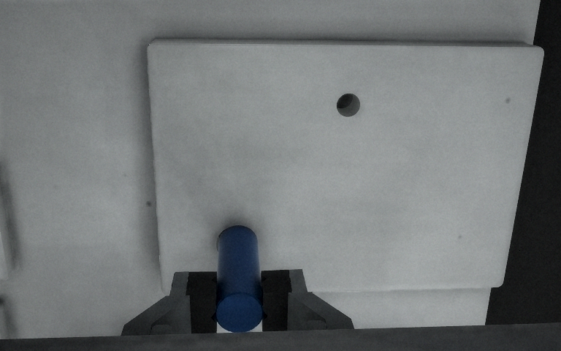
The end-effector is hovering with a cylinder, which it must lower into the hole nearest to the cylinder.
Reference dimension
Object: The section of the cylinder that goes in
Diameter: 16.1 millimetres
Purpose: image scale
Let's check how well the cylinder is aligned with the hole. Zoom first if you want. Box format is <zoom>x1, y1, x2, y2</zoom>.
<zoom>190, 210, 330, 350</zoom>
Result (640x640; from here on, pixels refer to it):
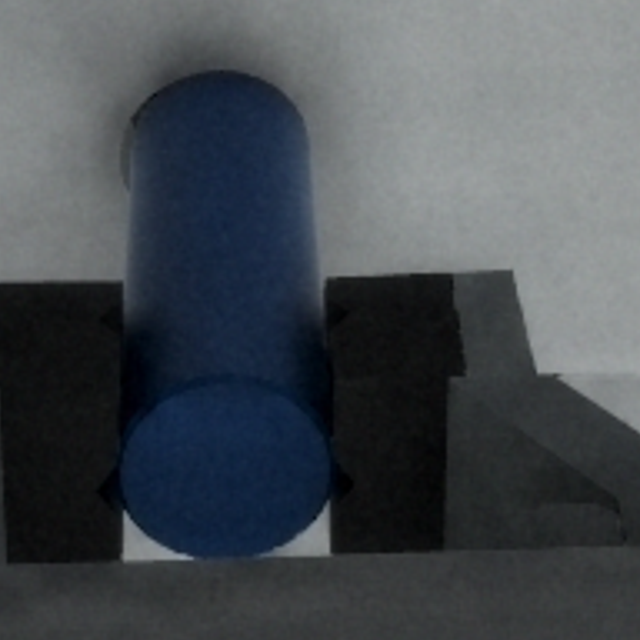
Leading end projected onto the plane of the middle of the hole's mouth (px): x=220, y=141
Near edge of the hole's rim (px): x=213, y=74
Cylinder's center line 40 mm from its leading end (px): x=222, y=391
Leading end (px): x=220, y=148
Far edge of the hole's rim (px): x=214, y=241
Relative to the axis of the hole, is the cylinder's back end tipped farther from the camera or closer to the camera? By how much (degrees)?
0°
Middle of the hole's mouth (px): x=213, y=159
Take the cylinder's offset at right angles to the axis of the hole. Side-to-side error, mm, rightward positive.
0.6 mm
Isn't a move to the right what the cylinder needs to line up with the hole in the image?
No
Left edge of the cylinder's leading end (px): x=131, y=149
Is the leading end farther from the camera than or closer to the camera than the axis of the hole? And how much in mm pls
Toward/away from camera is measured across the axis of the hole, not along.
Closer, 1.8 mm
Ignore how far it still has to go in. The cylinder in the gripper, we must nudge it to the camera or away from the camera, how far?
Away from the camera, 1.8 mm.
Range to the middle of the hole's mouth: 23.2 cm
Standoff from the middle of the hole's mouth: 1.4 mm
